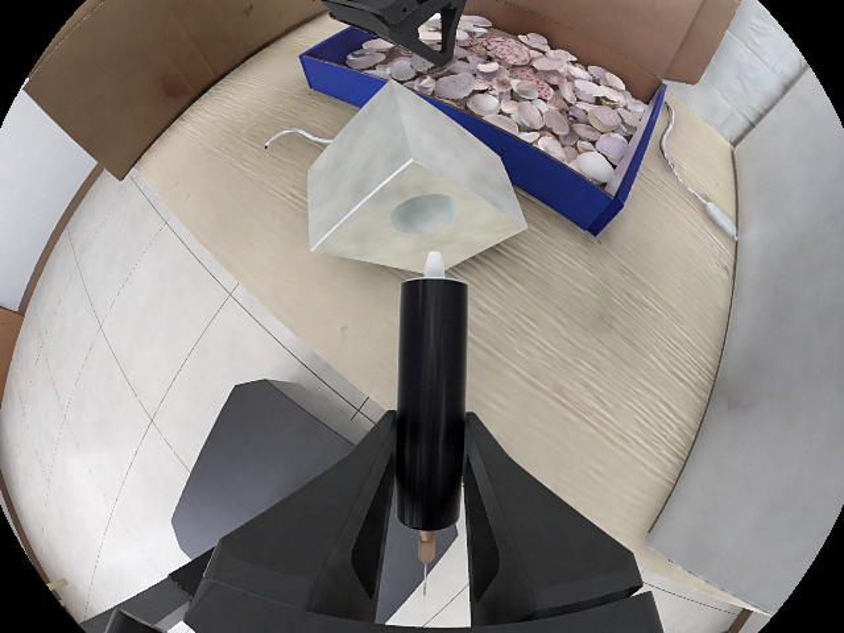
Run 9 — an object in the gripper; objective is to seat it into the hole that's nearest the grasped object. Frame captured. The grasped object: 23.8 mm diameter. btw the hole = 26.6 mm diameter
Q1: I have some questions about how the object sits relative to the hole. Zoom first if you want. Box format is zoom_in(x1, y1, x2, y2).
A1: zoom_in(200, 170, 610, 580)
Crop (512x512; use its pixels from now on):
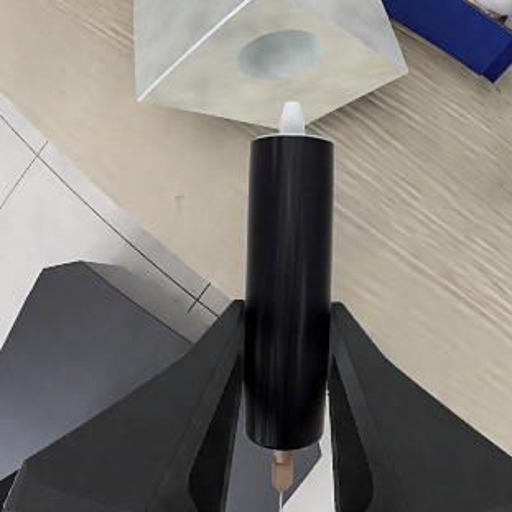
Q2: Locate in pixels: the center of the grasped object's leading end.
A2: (292, 103)
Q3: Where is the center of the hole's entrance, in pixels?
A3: (280, 56)
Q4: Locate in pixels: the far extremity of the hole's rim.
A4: (285, 77)
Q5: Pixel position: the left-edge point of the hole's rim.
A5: (237, 66)
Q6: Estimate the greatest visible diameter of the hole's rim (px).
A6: 89
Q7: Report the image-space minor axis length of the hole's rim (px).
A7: 46
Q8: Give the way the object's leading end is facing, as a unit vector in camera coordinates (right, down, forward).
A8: [0.02, -1.00, 0.10]
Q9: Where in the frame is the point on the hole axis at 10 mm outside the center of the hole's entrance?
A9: (286, 85)
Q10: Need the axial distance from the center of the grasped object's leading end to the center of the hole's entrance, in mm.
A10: 16.1
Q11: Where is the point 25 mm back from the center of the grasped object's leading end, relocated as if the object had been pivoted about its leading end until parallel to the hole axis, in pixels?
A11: (311, 187)
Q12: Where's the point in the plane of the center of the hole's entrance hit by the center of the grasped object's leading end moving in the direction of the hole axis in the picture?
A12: (281, 57)
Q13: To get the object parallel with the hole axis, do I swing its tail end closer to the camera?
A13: Yes
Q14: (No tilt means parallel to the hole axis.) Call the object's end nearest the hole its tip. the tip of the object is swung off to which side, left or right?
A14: right
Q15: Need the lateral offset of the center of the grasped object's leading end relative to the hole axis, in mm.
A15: 0.5
